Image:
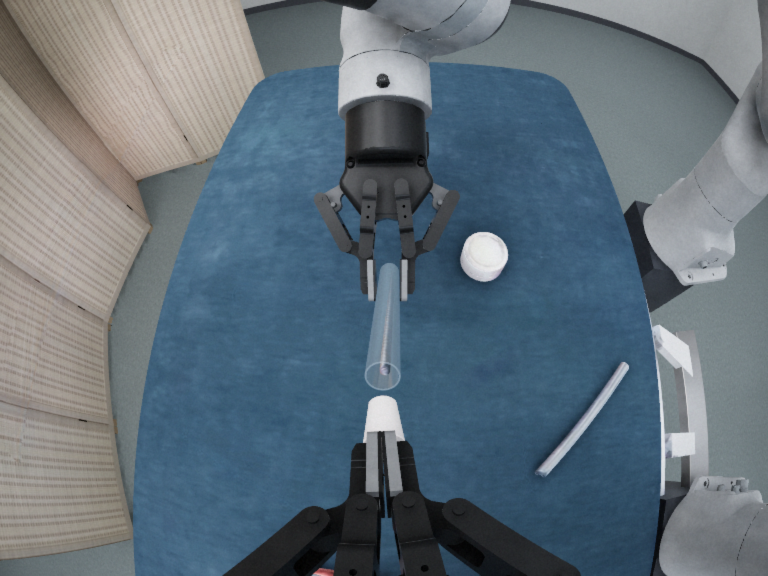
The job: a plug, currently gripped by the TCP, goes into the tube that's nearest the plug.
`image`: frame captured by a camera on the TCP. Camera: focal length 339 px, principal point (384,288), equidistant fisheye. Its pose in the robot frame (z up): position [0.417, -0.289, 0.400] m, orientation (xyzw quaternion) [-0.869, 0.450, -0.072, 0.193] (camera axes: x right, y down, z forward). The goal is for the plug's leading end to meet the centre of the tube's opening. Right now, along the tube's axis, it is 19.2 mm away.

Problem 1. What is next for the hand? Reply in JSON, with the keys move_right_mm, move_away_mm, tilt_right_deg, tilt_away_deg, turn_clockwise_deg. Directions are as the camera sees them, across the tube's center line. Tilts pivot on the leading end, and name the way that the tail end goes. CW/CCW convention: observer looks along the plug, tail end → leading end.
{"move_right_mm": -0.8, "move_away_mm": -4.0, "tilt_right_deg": -4, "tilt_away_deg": -14, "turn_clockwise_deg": 0}
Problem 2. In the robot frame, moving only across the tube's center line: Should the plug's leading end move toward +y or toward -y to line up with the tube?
+y
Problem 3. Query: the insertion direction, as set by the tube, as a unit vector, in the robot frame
[0.56, 0.41, -0.72]
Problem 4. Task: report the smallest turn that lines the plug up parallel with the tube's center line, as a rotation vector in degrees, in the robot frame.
[-10, 11, -2]
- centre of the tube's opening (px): (382,376)
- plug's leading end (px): (382,403)
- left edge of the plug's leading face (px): (368,403)
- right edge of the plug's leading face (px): (396,403)
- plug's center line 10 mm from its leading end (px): (383,418)
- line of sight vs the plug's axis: 55°
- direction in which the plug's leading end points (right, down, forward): [-0.03, -0.58, 0.82]
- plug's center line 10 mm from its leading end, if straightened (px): (381,415)
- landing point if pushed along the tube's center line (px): (383,382)
